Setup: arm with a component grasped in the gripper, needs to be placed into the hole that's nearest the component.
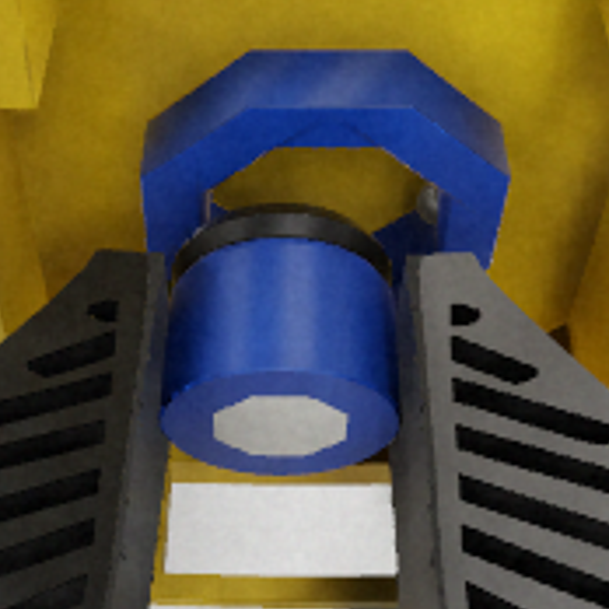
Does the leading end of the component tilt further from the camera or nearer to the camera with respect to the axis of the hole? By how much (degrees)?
1.6 deg nearer
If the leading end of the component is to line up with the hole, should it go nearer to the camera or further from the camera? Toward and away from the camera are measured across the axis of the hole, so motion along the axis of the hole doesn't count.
nearer
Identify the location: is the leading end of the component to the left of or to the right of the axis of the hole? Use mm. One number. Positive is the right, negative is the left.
-4
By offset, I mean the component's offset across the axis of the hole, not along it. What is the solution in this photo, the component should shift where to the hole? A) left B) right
B
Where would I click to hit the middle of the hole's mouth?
(322, 230)
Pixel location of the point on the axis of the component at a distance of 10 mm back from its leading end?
(281, 341)
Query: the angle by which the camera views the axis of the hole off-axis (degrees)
51.8
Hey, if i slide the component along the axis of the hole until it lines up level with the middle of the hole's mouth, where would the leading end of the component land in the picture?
(282, 244)
